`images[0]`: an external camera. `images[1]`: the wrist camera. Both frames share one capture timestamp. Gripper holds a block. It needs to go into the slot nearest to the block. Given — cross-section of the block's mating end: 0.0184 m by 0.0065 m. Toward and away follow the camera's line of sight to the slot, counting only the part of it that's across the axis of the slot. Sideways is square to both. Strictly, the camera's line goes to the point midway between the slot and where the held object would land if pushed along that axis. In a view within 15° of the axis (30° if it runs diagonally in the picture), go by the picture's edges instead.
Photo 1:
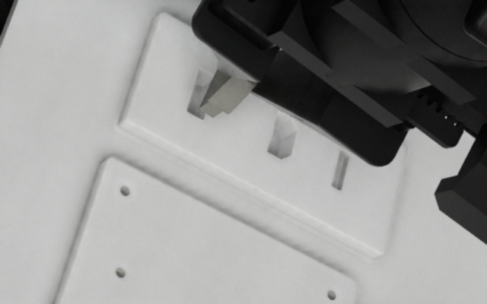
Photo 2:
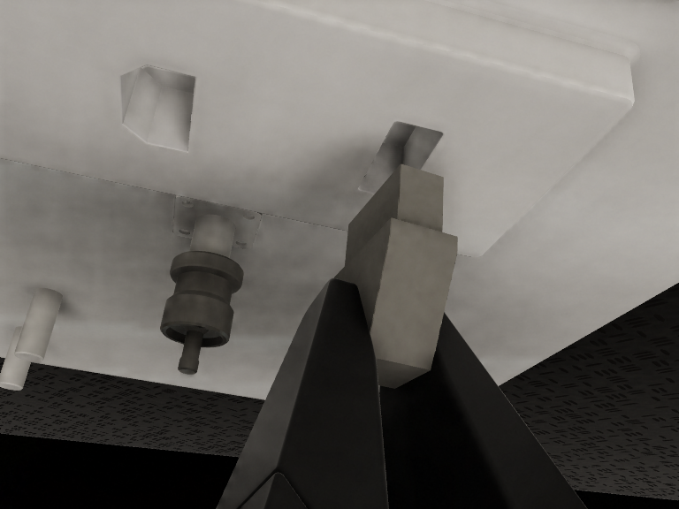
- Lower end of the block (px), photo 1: [214, 93]
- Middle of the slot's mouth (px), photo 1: [201, 93]
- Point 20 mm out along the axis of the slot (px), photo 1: [228, 74]
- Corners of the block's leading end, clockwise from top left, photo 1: [216, 70], [230, 79], [213, 118], [198, 108]
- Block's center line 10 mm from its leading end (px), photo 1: [228, 84]
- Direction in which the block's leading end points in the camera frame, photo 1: [-0.51, 0.31, 0.81]
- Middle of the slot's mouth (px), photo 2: [397, 164]
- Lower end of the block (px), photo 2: [393, 202]
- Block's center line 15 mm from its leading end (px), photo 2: [387, 296]
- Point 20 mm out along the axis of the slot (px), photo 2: [389, 280]
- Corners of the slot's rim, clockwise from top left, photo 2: [394, 121], [444, 133], [400, 200], [357, 190]
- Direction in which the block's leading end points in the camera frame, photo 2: [0.09, -0.88, 0.46]
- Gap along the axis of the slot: 9.2 mm
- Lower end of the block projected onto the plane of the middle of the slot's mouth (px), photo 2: [396, 150]
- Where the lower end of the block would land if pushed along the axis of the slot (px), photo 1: [202, 102]
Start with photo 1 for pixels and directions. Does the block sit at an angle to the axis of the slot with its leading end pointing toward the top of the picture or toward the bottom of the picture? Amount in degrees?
0°
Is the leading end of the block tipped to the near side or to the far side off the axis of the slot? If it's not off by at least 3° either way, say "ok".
ok
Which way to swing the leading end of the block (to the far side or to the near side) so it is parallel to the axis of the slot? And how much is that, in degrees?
Near side, 1°
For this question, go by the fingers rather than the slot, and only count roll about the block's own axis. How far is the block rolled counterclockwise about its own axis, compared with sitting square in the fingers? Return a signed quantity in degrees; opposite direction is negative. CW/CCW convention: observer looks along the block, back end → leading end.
+1
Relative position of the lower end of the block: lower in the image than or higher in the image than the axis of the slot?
Lower
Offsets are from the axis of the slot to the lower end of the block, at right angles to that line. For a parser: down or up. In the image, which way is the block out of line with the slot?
down
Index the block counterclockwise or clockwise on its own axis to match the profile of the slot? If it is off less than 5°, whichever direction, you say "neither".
Counterclockwise
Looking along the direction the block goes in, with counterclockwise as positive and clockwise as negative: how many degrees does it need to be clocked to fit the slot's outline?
7°
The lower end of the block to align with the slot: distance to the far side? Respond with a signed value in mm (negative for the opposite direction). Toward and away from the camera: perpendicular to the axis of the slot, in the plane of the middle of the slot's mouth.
+2.1
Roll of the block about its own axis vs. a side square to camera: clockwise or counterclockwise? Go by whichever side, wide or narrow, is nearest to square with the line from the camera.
Counterclockwise
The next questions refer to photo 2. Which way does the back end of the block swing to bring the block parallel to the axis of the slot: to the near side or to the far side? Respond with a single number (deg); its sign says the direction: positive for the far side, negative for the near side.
+1
